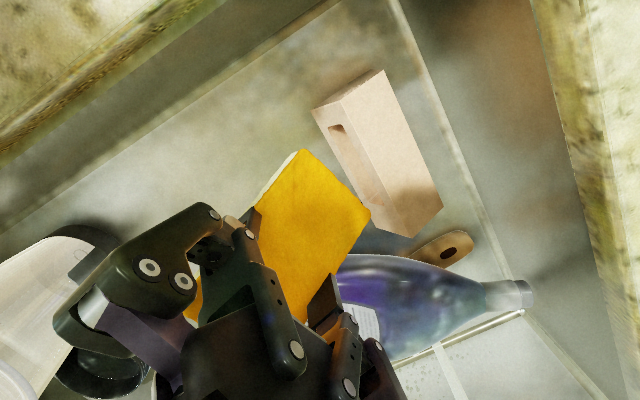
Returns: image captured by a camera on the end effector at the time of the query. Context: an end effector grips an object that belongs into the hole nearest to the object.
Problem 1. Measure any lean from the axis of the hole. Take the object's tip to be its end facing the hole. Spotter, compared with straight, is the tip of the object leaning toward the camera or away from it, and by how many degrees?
Away from the camera, 2°
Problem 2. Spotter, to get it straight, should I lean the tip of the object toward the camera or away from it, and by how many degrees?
Toward the camera, 2°
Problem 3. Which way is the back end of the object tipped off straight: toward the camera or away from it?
The back end is tipped toward the camera.
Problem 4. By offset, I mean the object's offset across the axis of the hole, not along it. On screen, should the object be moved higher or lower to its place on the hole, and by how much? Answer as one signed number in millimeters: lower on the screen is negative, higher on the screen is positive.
-1.4 mm
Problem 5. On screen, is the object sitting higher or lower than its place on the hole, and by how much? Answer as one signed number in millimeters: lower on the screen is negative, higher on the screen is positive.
+1.4 mm
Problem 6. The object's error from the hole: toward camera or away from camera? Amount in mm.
Toward camera, 11.1 mm.
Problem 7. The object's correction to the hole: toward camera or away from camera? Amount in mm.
Away from camera, 11.1 mm.
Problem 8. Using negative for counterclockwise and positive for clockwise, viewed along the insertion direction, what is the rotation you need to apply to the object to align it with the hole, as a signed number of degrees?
+5°
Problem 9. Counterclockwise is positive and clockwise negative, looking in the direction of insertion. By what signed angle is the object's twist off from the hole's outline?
+5°
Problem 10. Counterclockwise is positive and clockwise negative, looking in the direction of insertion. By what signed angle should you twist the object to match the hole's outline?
-5°
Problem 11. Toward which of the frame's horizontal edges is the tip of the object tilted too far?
Toward the top edge
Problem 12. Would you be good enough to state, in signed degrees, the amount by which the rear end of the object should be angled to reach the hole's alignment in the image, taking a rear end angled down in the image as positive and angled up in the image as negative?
-14°
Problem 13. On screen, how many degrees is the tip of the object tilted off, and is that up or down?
14°, up
